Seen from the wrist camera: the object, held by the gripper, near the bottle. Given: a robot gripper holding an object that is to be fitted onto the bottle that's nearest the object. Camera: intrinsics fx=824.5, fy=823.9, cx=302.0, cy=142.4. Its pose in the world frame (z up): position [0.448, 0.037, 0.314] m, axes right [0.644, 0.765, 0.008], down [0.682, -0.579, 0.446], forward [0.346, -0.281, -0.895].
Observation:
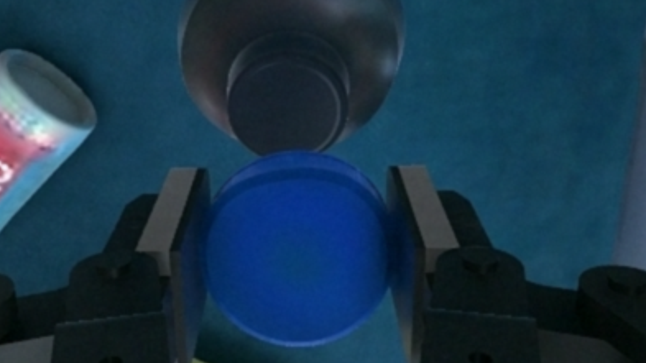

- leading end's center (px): (298,234)
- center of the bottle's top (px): (288,112)
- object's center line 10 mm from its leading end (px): (298,250)
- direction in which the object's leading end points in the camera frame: [-0.02, -0.16, 0.99]
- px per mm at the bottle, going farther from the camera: 4.1
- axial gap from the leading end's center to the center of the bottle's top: 38.1 mm
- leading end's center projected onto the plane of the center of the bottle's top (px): (297,143)
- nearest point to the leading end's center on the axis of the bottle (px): (286,198)
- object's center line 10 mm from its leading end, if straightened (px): (298,265)
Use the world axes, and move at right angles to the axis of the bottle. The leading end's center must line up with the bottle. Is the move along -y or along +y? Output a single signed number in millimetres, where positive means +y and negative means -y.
3.5
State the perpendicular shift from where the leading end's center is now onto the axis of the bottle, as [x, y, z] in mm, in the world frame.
[-7.3, 3.5, 0.0]
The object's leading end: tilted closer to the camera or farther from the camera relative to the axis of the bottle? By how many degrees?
17° farther
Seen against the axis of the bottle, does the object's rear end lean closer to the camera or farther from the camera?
closer
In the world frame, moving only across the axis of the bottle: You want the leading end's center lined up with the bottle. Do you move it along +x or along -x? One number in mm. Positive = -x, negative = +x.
7.3
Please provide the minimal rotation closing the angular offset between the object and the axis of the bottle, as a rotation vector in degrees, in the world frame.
[11, 13, 0]
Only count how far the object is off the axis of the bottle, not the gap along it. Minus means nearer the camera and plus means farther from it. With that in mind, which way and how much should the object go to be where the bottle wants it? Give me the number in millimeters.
-7.8 mm
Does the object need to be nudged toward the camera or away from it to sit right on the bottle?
Toward it
